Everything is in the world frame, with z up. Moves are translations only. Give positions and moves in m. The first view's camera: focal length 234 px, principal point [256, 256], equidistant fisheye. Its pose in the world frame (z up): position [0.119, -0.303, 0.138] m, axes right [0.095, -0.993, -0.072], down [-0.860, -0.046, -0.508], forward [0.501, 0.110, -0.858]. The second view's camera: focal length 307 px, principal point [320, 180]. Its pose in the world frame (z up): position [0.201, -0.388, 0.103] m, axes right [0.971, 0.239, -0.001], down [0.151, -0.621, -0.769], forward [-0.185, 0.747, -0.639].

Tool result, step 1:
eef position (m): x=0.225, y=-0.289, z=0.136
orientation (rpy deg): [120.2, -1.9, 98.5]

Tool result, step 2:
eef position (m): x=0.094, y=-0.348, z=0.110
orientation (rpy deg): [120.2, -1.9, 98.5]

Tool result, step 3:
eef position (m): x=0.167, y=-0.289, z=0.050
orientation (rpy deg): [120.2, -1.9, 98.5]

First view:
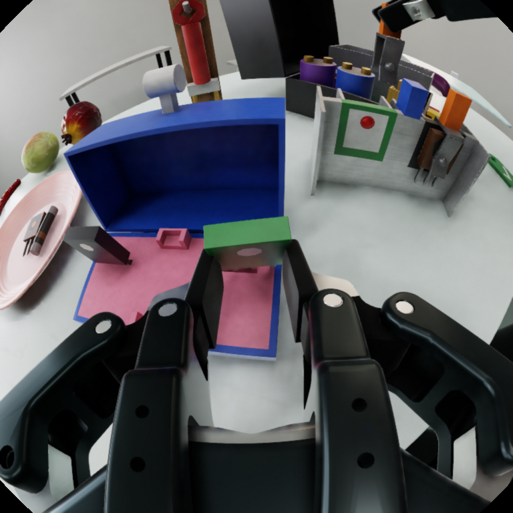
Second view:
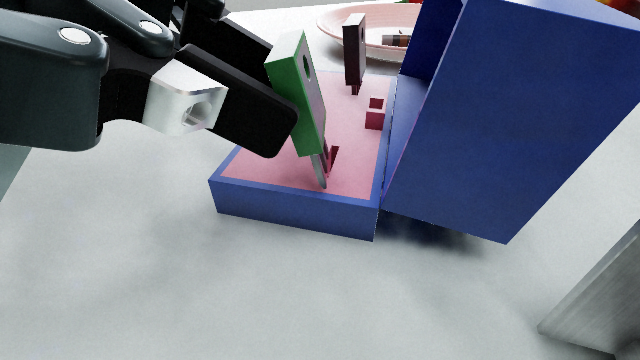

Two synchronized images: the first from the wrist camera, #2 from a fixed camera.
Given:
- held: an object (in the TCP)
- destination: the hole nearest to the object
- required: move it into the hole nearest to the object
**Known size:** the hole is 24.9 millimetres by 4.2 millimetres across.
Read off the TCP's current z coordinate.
0.050
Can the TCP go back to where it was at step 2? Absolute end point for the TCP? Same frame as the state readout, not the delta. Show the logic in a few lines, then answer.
Now at x=0.167, y=-0.289, z=0.050
Move by x=-0.073, y=-0.059, z=0.060
x: 0.167 - 0.073 = 0.094
y: -0.289 - 0.059 = -0.348
z: 0.050 + 0.060 = 0.110
Final answer: x=0.094, y=-0.348, z=0.110
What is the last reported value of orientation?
[120.2, -1.9, 98.5]
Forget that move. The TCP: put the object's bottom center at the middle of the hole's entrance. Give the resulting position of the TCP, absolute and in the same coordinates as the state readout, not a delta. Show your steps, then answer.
Now at x=0.167, y=-0.289, z=0.050
Move by x=-0.001, y=0.011, z=-0.001
x: 0.167 - 0.001 = 0.166
y: -0.289 + 0.011 = -0.278
z: 0.050 - 0.001 = 0.049
Final answer: x=0.166, y=-0.278, z=0.049
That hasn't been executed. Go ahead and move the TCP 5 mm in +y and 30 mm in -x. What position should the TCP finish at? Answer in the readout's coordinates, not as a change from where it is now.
x=0.137, y=-0.284, z=0.050
